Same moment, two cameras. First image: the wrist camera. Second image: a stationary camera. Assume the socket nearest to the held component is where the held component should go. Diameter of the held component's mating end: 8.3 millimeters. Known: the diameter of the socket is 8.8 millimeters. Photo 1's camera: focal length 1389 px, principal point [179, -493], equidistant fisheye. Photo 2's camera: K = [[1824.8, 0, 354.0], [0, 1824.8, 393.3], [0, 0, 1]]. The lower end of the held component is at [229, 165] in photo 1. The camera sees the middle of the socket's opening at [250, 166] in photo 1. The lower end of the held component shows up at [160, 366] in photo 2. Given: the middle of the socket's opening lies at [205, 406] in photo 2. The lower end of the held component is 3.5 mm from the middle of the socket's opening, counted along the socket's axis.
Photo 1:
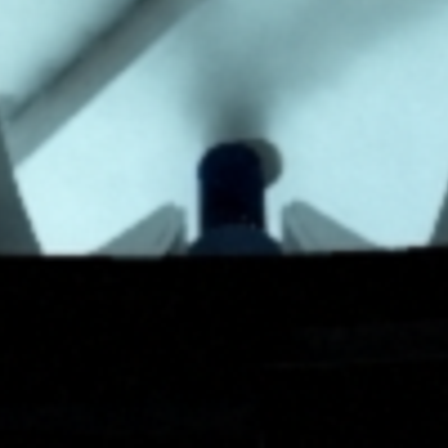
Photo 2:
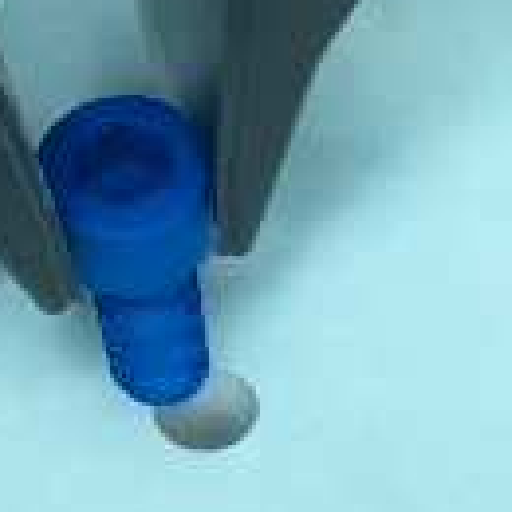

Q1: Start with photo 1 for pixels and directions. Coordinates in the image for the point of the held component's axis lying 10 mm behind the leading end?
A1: [231, 212]
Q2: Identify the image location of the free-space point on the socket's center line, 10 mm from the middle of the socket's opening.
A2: [262, 206]
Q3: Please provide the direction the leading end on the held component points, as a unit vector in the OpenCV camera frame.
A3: [0.01, -0.16, 0.99]
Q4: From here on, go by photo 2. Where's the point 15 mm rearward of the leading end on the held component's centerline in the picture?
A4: [140, 267]
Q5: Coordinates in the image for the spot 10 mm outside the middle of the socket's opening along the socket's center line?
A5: [206, 334]
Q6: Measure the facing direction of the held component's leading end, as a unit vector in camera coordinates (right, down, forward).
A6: [0.01, 0.50, 0.87]
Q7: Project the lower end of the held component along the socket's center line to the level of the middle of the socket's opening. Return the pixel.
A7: [160, 390]
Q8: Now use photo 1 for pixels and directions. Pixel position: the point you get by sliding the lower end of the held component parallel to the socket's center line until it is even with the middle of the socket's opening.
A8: [226, 152]
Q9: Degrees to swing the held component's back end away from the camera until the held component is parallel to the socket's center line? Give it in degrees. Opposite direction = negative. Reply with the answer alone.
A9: -2
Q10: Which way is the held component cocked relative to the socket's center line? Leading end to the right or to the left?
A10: right
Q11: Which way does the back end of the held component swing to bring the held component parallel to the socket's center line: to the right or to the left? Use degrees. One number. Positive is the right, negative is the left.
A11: +8
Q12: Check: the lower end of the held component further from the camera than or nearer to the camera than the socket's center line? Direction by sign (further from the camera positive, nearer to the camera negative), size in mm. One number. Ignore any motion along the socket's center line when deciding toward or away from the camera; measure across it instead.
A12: -3
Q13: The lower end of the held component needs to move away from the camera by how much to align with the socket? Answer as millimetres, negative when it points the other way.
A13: +3
